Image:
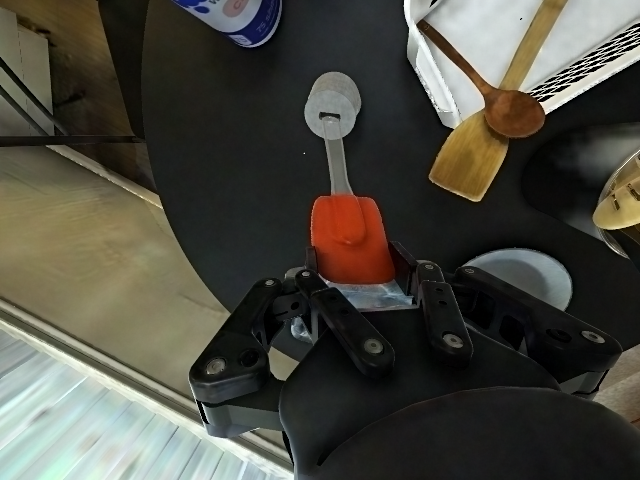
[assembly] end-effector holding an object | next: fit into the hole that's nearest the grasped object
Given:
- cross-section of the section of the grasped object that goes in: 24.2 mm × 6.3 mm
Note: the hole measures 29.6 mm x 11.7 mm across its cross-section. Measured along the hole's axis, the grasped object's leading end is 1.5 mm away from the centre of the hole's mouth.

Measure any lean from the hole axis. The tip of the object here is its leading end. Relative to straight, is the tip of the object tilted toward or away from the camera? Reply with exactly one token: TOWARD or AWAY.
AWAY
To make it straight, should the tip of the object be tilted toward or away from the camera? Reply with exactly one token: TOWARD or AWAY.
TOWARD
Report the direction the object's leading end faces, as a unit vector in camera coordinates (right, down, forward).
[-0.05, -0.76, 0.65]
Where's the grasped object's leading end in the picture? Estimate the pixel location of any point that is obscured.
[329, 117]
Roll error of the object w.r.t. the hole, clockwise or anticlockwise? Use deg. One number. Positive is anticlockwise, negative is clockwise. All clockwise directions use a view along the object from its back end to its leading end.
-2.9
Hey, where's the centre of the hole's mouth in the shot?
[329, 117]
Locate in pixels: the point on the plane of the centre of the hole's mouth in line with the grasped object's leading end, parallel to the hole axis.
[329, 117]
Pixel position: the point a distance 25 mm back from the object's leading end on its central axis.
[331, 126]
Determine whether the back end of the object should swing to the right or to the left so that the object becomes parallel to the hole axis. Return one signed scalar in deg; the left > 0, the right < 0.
10.9
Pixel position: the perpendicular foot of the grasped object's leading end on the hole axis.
[329, 117]
